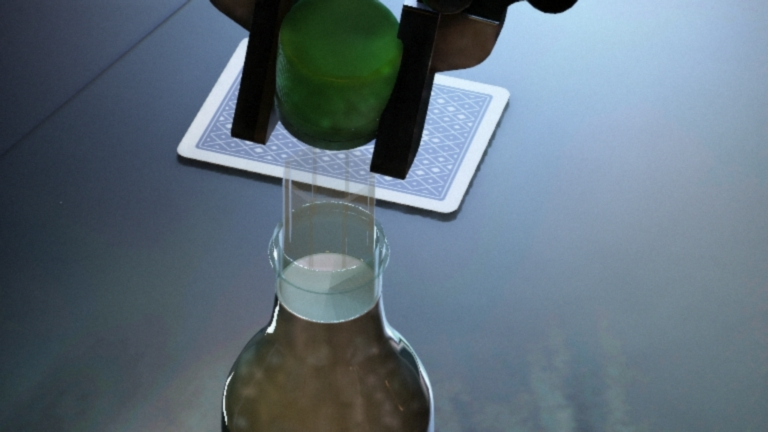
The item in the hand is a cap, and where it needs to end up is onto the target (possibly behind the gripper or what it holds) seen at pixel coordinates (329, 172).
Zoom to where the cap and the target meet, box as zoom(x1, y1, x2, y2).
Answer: zoom(220, 0, 520, 300)
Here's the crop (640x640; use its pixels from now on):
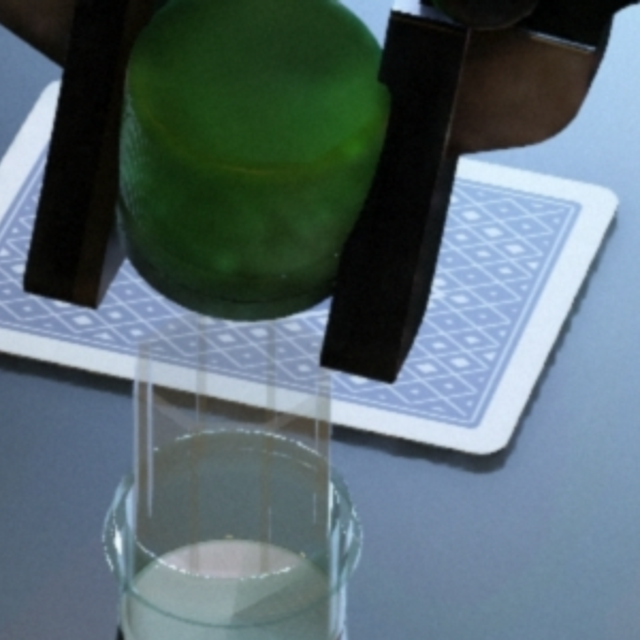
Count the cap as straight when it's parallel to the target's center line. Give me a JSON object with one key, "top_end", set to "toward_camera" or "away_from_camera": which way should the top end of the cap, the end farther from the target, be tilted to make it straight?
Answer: {"top_end": "away_from_camera"}
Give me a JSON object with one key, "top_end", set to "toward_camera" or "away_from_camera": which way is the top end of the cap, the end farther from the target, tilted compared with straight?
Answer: {"top_end": "toward_camera"}
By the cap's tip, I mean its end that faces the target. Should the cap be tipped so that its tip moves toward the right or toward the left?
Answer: Its tip should move toward the right.
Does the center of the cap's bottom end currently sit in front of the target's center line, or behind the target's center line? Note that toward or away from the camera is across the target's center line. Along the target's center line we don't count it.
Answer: behind
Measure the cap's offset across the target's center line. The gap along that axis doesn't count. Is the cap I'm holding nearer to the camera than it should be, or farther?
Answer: It's farther than it should be.
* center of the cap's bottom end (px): (242, 219)
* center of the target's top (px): (234, 368)
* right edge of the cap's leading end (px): (370, 224)
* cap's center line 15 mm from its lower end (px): (253, 124)
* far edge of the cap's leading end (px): (244, 117)
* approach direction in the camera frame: [-0.01, 0.76, 0.65]
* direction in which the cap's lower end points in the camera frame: [-0.09, 0.56, 0.82]
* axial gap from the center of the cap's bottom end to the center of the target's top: 14.8 mm
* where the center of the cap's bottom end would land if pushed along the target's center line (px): (242, 336)
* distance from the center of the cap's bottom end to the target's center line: 4.9 mm
